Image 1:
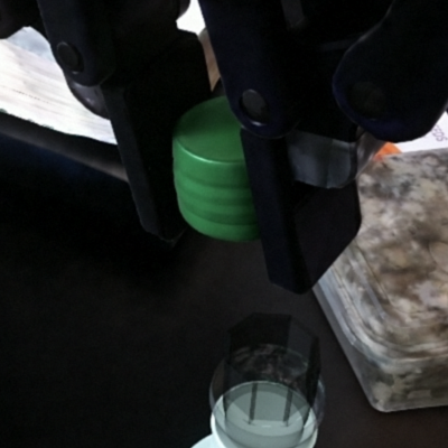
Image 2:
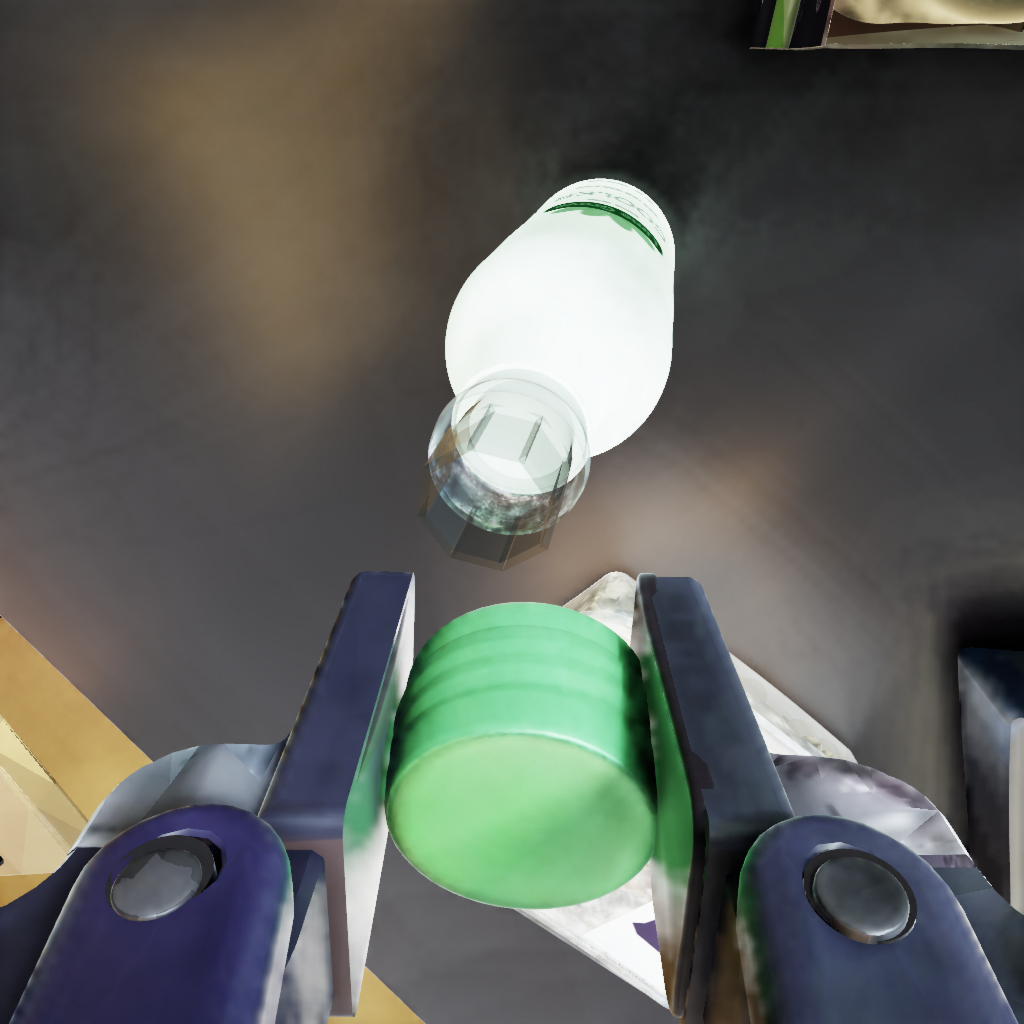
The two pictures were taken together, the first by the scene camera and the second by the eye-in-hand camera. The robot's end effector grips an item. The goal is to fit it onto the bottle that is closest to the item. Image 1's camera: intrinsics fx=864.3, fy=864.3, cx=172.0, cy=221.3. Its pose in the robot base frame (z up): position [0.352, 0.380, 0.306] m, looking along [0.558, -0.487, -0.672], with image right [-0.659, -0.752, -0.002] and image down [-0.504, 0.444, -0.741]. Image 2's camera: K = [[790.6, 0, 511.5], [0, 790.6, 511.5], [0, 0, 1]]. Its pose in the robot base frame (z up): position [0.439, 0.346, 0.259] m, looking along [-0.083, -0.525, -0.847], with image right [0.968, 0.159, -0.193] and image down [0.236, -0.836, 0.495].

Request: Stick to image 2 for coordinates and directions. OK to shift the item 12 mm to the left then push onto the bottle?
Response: No. Tilt the item's rear end 7.1 degrees to the left and 2.1 degrees away from the viewer, pivoting on its leading end. Then make that move, and push it straight on.
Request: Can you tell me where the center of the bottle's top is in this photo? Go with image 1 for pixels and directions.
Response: x=272, y=348
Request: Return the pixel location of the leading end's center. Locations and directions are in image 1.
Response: x=244, y=203
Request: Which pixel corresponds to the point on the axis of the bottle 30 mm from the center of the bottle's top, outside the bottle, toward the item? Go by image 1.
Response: x=284, y=245
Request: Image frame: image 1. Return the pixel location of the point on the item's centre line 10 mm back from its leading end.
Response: x=241, y=160
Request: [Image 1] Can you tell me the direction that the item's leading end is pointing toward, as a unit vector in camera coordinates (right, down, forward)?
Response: [0.10, 0.79, 0.61]
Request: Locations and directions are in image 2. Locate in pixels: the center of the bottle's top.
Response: x=486, y=509
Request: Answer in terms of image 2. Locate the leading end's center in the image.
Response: x=529, y=691
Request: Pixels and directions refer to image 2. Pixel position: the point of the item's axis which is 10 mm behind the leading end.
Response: x=524, y=763
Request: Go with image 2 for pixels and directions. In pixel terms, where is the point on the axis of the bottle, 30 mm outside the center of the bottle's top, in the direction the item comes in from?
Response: x=426, y=644
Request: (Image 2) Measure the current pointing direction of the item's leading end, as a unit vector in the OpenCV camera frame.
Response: [0.06, -0.50, 0.86]
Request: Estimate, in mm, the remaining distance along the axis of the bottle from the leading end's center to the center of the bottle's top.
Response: 32 mm
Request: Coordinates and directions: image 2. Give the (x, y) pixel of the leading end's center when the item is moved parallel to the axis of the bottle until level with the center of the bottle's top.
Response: x=568, y=537
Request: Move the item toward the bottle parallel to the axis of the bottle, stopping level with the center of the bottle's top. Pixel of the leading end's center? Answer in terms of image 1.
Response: x=236, y=312
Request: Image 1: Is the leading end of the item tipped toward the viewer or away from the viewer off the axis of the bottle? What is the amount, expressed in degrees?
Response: 3.8 degrees toward
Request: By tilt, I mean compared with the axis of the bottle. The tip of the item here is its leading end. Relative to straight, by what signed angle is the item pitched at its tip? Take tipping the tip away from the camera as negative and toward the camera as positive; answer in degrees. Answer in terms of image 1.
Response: +3.8°
